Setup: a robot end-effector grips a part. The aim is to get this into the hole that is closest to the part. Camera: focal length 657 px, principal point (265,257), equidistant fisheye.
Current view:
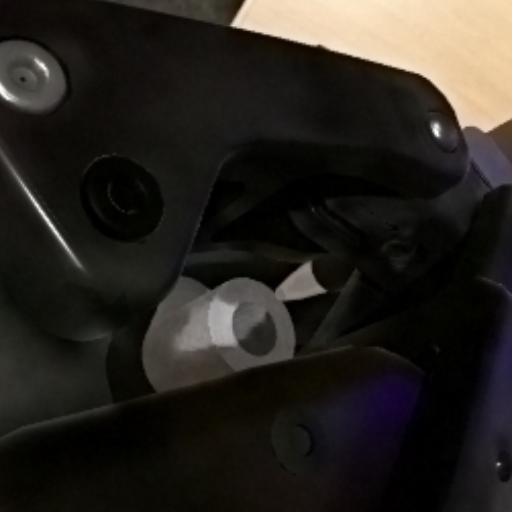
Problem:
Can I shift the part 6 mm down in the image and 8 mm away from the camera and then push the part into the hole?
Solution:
Yes. It's already straight, so go ahead.
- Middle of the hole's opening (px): (254,328)
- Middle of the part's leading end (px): (280,294)
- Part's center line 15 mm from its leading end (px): (320,274)
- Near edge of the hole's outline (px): (235,338)
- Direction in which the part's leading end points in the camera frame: [-0.64, 0.36, 0.68]
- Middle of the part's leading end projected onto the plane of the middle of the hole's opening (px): (228,319)
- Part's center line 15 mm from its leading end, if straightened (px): (320,275)
